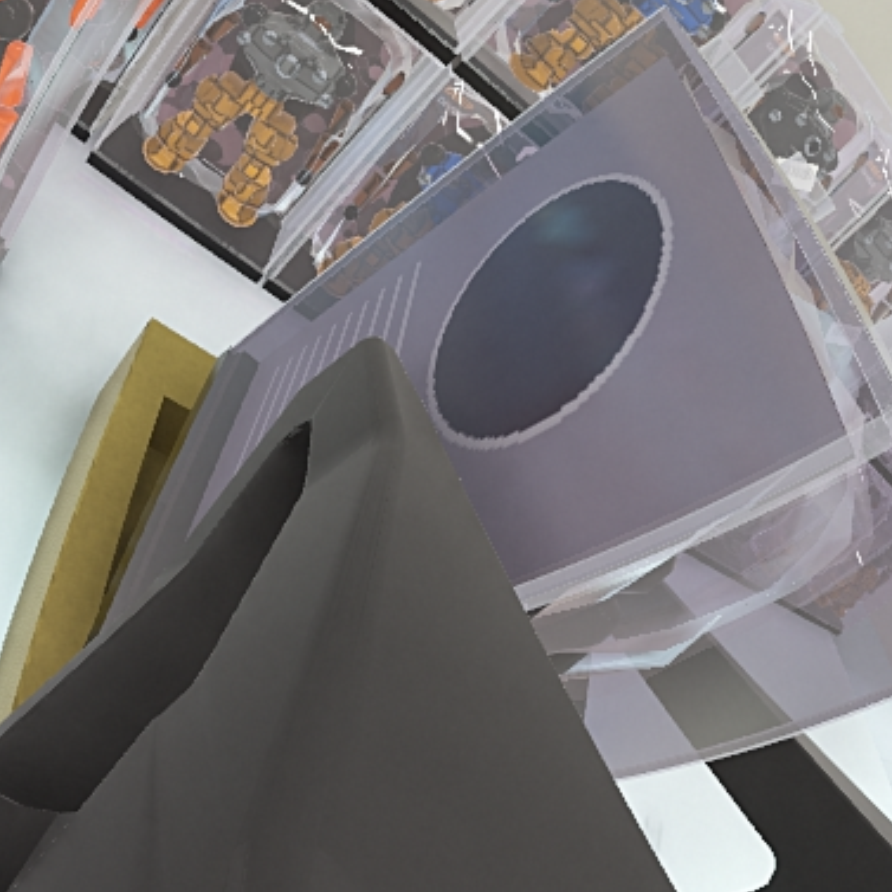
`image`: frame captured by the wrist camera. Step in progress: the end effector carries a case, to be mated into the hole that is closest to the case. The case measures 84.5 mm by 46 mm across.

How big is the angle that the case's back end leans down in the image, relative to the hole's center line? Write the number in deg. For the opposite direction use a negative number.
9.1
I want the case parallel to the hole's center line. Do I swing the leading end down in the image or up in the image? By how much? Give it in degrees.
Down, 9.1°
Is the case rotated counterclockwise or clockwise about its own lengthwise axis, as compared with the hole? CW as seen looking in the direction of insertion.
Clockwise
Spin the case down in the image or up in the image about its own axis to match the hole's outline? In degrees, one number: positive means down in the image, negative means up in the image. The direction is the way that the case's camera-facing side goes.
5.2
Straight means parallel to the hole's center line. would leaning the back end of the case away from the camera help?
yes
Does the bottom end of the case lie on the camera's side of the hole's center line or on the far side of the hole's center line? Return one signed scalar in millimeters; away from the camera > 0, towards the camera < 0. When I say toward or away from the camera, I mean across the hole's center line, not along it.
-1
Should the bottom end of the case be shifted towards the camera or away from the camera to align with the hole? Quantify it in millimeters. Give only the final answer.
Away, 1 mm
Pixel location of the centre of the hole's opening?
(222, 589)
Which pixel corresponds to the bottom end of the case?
(242, 571)
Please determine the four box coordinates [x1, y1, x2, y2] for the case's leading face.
[56, 357, 367, 814]
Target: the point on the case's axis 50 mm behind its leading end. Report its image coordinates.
(426, 486)
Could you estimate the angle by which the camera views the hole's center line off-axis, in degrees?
38.7°
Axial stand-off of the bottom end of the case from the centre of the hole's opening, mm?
10 mm
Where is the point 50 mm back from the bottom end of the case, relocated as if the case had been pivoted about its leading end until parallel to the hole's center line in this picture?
(407, 433)
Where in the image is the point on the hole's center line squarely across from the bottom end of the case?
(245, 570)
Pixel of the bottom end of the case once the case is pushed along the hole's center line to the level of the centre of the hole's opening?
(219, 590)
